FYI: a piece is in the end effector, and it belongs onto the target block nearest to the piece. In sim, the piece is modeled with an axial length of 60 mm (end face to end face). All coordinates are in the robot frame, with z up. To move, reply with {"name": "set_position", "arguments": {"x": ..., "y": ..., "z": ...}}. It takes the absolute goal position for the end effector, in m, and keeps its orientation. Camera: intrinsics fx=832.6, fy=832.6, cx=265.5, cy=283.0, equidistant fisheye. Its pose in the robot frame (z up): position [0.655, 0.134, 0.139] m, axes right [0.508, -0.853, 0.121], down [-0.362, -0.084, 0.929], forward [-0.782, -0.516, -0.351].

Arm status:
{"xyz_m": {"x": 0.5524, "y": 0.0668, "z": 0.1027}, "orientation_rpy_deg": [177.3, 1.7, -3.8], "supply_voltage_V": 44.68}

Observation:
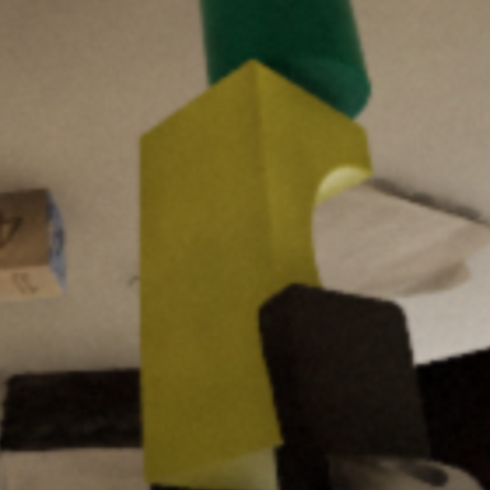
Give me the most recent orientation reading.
[177.3, 1.7, -3.8]

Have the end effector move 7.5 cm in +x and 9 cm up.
{"name": "set_position", "arguments": {"x": 0.6274, "y": 0.0668, "z": 0.1927}}

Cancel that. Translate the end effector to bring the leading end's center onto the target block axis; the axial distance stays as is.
{"name": "set_position", "arguments": {"x": 0.5583, "y": 0.0618, "z": 0.1027}}
